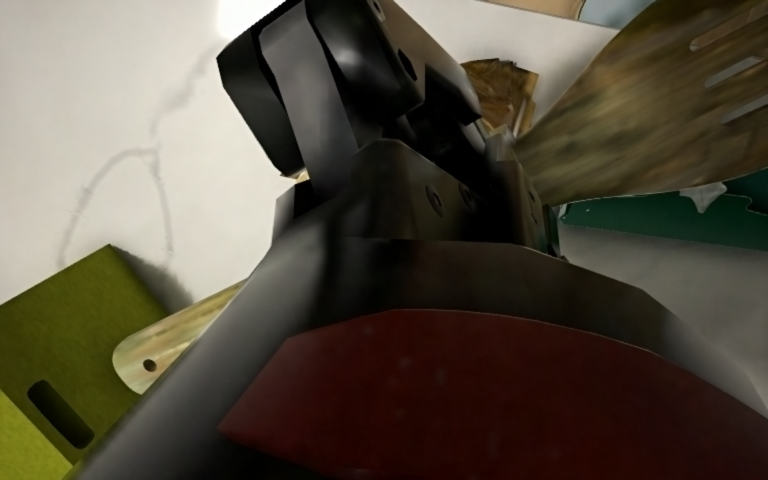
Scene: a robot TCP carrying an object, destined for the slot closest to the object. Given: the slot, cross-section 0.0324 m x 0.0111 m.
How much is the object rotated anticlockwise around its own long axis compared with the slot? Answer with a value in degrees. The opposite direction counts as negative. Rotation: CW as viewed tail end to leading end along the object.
+1

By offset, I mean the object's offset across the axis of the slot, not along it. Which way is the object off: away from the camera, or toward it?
away
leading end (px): (124, 376)
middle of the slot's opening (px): (61, 415)
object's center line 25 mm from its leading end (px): (166, 355)
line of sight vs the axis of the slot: 39 degrees
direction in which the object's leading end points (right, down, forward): [-0.85, 0.43, 0.31]

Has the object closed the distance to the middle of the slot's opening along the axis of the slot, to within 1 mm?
no
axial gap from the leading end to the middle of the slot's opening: 15.6 mm
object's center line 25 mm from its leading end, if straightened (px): (164, 350)
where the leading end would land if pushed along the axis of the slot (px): (100, 391)
